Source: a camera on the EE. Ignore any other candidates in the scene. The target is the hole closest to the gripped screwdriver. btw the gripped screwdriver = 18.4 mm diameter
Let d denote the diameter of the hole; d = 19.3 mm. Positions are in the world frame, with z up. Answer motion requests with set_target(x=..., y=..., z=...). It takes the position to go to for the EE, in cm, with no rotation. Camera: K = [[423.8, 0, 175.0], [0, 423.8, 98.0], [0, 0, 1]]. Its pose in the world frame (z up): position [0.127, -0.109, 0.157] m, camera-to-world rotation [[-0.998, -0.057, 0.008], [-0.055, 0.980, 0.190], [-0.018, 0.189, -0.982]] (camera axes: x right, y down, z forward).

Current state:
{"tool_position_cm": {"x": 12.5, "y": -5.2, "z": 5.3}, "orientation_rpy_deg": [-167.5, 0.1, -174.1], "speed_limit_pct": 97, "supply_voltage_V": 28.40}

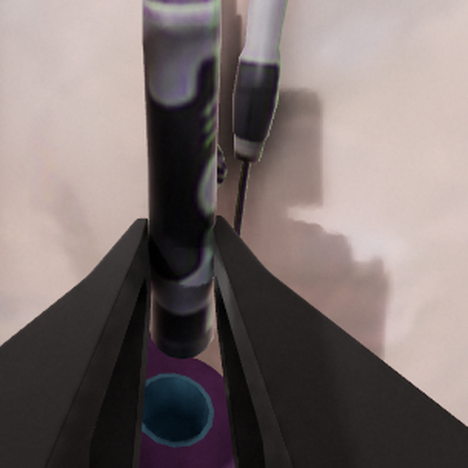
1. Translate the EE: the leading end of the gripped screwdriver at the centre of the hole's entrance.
set_target(x=12.6, y=-3.5, z=6.2)
